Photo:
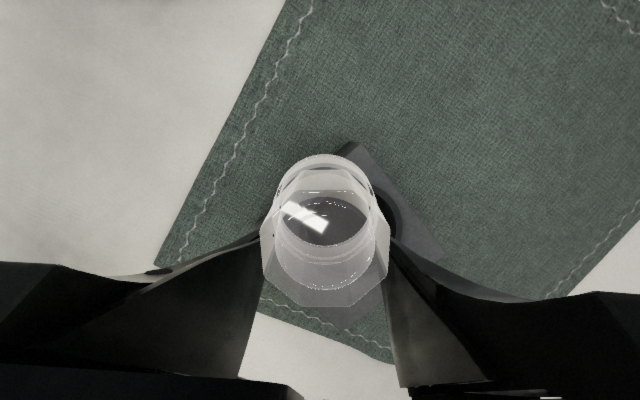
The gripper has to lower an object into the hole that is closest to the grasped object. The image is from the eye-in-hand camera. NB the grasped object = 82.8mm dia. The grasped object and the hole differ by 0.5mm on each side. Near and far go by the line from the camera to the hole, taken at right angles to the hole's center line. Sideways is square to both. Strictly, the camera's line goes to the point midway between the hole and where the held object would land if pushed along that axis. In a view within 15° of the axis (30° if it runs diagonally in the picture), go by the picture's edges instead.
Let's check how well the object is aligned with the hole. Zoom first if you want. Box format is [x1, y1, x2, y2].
[240, 30, 490, 280]
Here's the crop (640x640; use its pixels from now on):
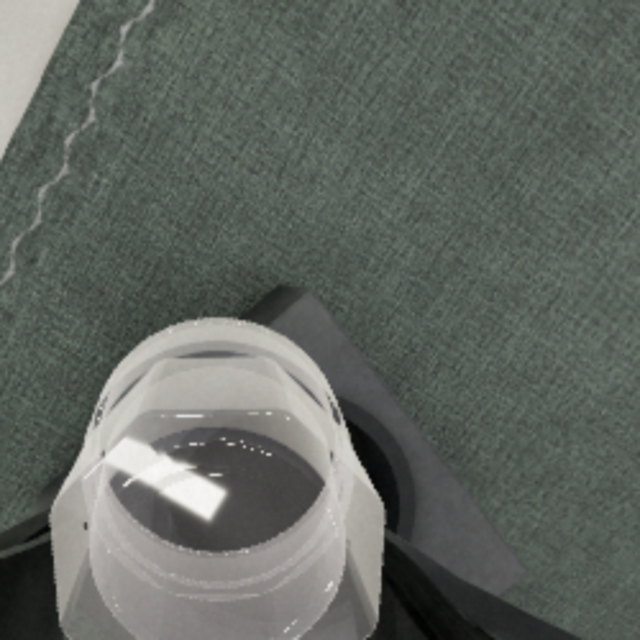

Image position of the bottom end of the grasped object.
(216, 443)

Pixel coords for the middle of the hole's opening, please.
(285, 519)

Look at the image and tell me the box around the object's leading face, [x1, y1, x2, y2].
[93, 318, 340, 556]

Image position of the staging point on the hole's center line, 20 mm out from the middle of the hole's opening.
(298, 544)

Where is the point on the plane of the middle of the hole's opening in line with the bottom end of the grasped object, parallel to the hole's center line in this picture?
(215, 439)

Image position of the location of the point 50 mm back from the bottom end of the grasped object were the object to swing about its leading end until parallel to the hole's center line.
(235, 498)

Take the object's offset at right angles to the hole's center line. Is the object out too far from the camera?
No

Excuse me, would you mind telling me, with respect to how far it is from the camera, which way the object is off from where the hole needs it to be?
Too near the camera

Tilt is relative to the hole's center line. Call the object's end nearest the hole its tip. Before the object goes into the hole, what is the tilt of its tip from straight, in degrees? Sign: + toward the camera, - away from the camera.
-3°

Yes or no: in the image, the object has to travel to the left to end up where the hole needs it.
No

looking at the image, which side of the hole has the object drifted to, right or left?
left

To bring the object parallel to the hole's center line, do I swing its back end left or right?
Right

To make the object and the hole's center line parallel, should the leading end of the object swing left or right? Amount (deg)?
Left, 5 degrees

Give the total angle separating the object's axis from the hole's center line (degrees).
5 degrees
